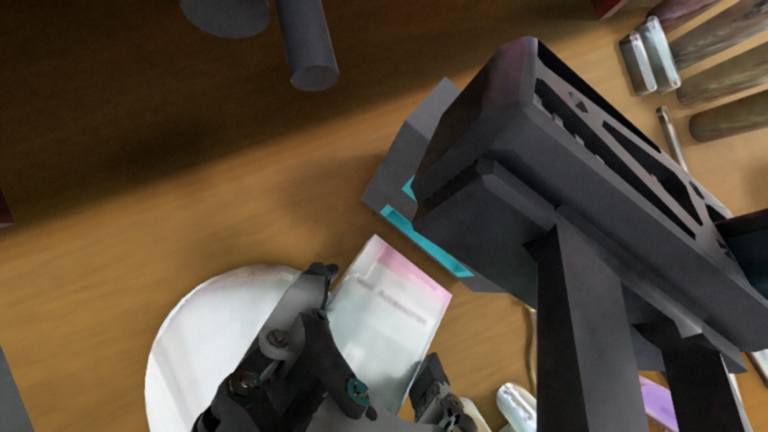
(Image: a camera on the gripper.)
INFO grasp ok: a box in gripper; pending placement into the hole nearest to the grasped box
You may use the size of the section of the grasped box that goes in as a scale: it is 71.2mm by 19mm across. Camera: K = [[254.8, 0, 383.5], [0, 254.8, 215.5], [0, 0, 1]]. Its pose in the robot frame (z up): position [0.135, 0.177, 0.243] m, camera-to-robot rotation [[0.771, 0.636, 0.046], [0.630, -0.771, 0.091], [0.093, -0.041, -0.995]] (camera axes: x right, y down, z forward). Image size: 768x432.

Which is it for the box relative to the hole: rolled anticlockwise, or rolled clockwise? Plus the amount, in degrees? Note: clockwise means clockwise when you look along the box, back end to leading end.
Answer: 1° clockwise
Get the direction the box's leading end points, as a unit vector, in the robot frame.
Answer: [-0.02, 0.92, -0.38]
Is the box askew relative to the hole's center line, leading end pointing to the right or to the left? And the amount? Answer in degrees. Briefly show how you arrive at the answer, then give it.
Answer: Leading end at x=408, y=267
50 mm back along its center line: x=371, y=328
If it were straight, that would be at x=368, y=326
The difference has a component of 3.4 px to the right
At about 1.55 px/mm, that's 3.4 / 1.55 = 2.2 mm
Its back end leans asin(2.2 / 50) = 3° that way, so its leading end points to the left
Final answer: 3° left
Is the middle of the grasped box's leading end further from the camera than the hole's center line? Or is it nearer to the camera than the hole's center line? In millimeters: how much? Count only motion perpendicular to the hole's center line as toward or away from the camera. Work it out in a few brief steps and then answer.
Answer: Leading end at x=408, y=267, hole at x=425, y=242
Gap along the axis ≈ 22.7 mm
Pushed straight in, it lands at x=424, y=243
Its miss has a component of 0.9 px further from the camera
Scale that way ≈ 0.49 px/mm
Offset = 0.9 / 0.49 = 1.8 mm
Final answer: 1.8 mm further
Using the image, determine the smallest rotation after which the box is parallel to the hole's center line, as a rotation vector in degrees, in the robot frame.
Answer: [6, 0, -1]
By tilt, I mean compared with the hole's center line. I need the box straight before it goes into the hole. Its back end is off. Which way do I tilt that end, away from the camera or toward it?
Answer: Away from the camera.
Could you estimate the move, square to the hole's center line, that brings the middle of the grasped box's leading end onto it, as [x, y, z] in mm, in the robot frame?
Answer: [-0.4, 0.5, 1.8]
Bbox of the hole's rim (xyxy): [385, 209, 467, 272]
